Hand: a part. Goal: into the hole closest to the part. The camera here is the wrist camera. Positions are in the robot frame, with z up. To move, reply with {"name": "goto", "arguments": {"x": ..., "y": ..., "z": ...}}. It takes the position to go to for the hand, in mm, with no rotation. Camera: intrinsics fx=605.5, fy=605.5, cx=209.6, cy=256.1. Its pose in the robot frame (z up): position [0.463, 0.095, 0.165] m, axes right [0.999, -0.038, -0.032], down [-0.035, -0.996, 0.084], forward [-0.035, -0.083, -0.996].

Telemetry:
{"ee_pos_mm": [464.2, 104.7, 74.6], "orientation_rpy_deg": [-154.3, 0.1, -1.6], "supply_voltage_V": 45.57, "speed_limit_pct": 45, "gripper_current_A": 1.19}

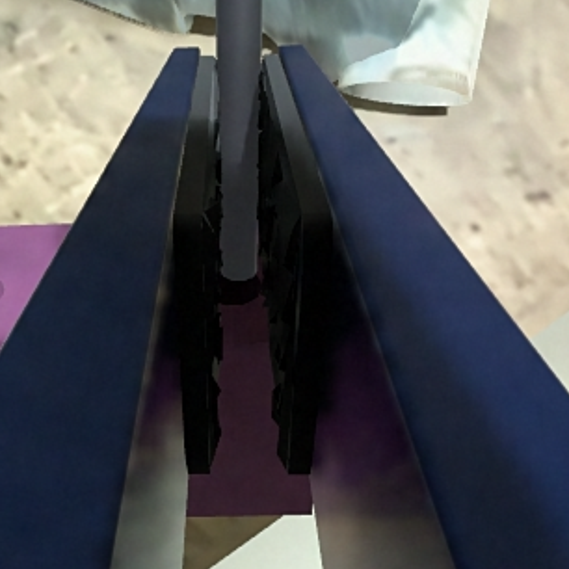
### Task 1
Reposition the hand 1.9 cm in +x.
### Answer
{"name": "goto", "arguments": {"x": 483.2, "y": 104.7, "z": 74.6}}

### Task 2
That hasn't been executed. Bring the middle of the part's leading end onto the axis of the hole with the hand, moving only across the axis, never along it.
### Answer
{"name": "goto", "arguments": {"x": 463.3, "y": 103.1, "z": 77.3}}
